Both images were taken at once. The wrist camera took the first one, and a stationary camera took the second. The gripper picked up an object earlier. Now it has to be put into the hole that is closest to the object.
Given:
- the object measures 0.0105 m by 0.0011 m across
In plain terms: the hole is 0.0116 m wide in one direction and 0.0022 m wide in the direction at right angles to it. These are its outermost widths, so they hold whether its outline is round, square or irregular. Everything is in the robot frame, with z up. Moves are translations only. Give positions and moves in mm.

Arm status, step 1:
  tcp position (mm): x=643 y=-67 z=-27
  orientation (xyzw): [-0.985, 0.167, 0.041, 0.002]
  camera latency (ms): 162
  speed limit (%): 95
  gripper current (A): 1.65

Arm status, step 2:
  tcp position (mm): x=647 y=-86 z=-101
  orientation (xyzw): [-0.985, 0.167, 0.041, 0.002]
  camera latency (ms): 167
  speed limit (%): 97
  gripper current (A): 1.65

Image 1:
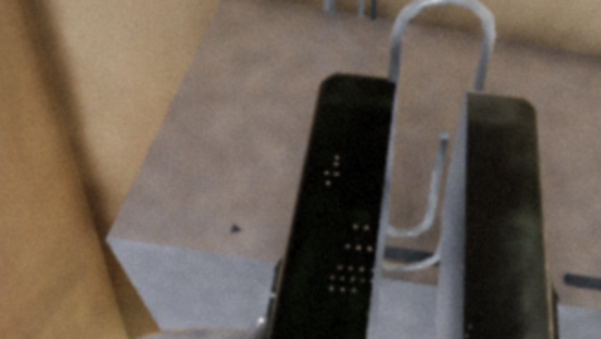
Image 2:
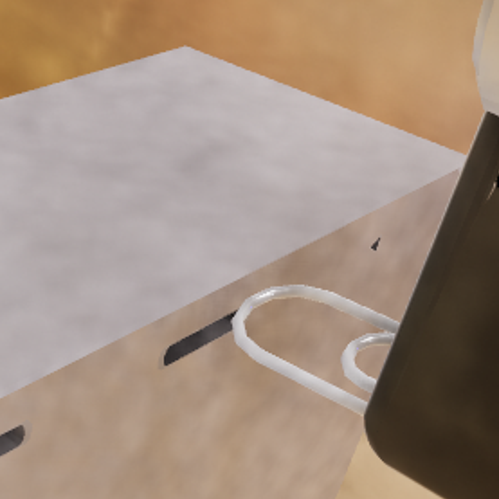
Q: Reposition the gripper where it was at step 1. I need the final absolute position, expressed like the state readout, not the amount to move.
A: x=643 y=-67 z=-27

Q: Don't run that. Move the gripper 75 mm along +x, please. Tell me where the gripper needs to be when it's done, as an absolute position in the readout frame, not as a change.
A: x=722 y=-86 z=-101
